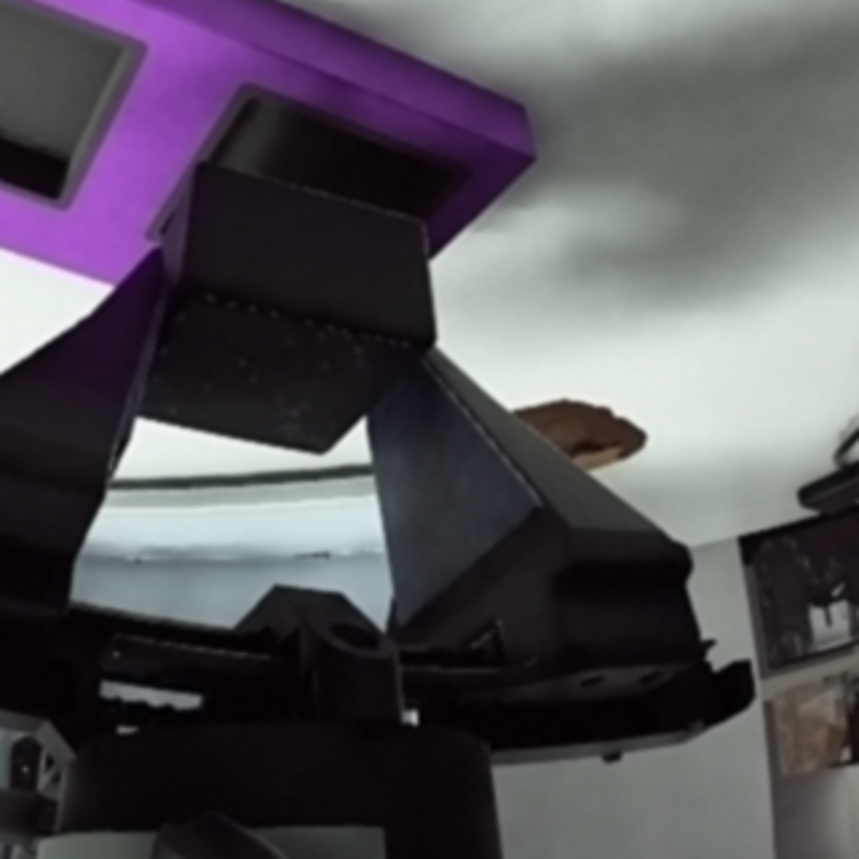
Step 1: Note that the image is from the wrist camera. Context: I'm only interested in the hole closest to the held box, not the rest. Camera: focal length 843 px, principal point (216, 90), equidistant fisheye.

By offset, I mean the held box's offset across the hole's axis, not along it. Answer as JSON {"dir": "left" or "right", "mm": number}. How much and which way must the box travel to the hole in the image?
{"dir": "right", "mm": 6.1}
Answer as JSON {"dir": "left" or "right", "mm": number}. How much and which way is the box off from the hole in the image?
{"dir": "left", "mm": 6.1}
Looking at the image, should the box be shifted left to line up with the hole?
No
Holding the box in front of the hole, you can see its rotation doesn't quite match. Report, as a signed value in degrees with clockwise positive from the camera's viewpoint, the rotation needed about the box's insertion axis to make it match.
+6 degrees
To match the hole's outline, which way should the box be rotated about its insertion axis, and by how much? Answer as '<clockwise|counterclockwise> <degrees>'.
clockwise 6
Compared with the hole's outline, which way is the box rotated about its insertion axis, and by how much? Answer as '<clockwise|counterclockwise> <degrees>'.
counterclockwise 6
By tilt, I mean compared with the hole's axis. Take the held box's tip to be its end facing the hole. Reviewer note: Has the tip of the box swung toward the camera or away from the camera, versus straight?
The tip has swung 3° away from the camera.
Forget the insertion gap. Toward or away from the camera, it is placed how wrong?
Too much toward the camera
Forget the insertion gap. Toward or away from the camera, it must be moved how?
Away from the camera
